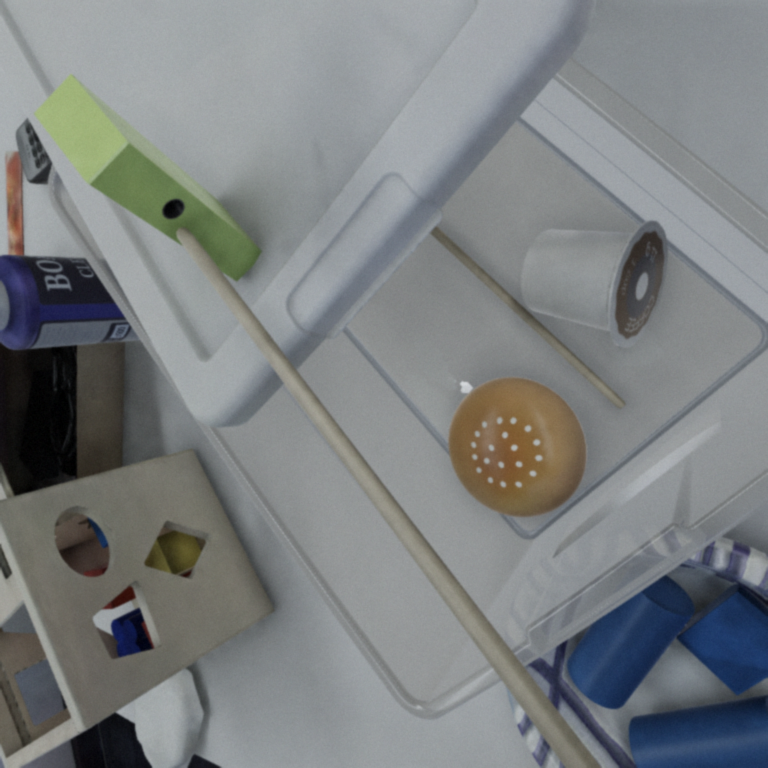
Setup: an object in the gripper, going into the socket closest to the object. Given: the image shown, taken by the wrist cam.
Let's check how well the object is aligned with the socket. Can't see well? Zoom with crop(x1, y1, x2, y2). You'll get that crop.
crop(130, 180, 230, 280)
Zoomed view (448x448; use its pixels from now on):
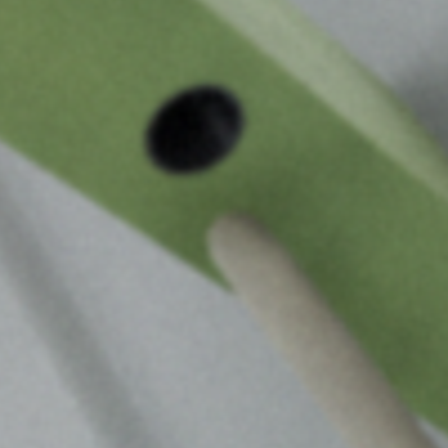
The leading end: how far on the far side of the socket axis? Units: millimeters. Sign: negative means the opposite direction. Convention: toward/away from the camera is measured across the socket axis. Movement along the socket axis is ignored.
7.5
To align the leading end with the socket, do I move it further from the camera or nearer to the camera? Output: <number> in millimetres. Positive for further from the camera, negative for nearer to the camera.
-7.5
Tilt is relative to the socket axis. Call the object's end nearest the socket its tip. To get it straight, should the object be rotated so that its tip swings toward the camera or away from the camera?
Toward the camera
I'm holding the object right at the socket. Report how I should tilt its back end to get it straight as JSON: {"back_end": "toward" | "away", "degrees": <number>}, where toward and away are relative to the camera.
{"back_end": "away", "degrees": 2}
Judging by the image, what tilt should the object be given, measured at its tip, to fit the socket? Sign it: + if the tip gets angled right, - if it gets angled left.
-2°
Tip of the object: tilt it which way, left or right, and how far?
2° to the left
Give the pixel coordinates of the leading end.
(230, 230)
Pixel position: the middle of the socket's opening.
(195, 130)
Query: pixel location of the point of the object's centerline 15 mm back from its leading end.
(335, 370)
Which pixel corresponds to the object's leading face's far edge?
(245, 247)
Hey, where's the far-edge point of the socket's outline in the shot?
(217, 158)
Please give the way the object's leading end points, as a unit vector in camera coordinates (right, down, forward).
[-0.59, -0.72, 0.36]
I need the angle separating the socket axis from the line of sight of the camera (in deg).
46 degrees
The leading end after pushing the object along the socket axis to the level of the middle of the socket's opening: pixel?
(219, 216)
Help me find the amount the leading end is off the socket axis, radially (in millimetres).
7.9 mm
